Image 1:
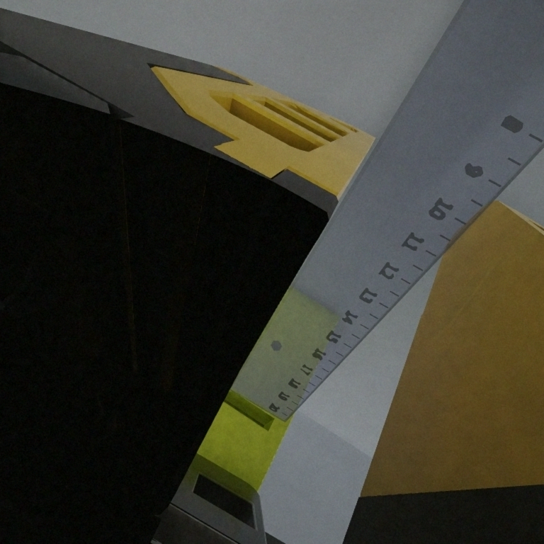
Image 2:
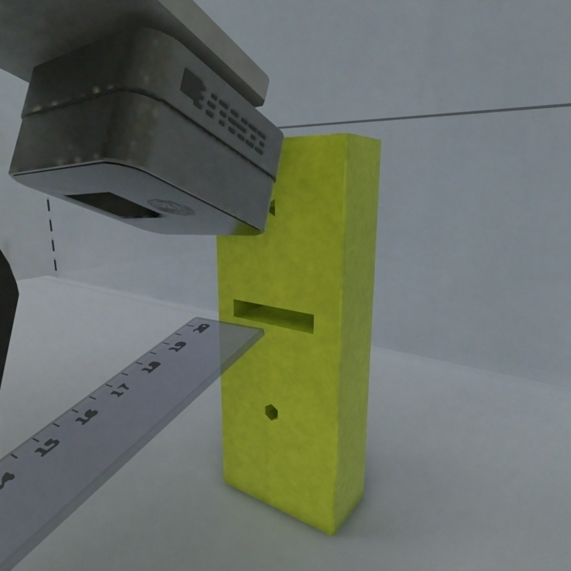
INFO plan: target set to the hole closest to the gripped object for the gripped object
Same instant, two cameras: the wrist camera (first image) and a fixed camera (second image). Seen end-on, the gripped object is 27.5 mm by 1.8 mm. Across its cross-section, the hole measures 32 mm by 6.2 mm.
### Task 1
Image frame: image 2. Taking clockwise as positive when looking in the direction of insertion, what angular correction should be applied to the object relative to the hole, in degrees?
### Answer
3°
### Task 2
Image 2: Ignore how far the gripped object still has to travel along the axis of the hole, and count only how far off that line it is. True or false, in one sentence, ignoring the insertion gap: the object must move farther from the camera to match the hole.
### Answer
False, it must not move farther from the camera.
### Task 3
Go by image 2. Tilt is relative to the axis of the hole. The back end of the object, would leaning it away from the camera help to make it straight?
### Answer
No
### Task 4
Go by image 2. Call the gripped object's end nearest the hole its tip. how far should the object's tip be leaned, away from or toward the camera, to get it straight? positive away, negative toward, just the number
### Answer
+7°
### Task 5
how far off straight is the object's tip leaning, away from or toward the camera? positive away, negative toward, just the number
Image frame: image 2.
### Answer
-7°
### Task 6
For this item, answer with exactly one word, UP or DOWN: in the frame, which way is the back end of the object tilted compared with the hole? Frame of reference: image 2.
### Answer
DOWN
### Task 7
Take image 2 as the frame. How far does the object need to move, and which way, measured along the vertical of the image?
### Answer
2.2 mm toward the bottom
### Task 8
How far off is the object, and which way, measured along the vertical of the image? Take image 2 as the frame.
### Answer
2.2 mm toward the top
